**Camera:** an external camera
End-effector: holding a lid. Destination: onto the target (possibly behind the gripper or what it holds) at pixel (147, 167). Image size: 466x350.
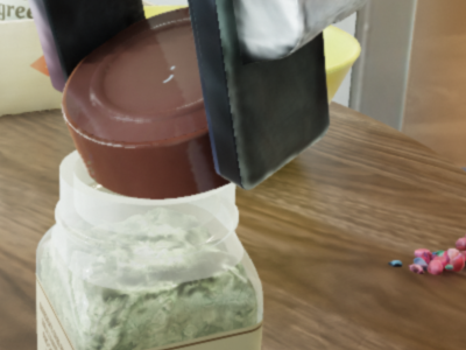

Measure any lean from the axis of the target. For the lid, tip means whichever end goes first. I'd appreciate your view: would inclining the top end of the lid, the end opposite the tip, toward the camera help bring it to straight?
No
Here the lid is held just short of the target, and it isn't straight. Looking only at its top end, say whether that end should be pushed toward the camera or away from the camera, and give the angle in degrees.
Away from the camera, 18°
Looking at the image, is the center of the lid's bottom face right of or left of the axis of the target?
Right
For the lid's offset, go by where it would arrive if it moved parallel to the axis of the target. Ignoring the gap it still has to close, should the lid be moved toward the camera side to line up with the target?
No
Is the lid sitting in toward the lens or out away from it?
in
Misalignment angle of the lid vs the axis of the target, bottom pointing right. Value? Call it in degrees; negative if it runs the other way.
17
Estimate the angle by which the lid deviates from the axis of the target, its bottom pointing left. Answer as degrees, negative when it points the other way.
-17
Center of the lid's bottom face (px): (189,118)
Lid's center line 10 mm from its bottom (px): (176,77)
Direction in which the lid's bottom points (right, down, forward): [0.28, 0.78, 0.55]
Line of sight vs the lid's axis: 54 degrees
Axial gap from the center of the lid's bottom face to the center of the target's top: 15.7 mm
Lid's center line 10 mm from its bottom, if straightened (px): (191,68)
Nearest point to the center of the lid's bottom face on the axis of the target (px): (149,97)
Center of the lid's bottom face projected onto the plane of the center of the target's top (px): (186,193)
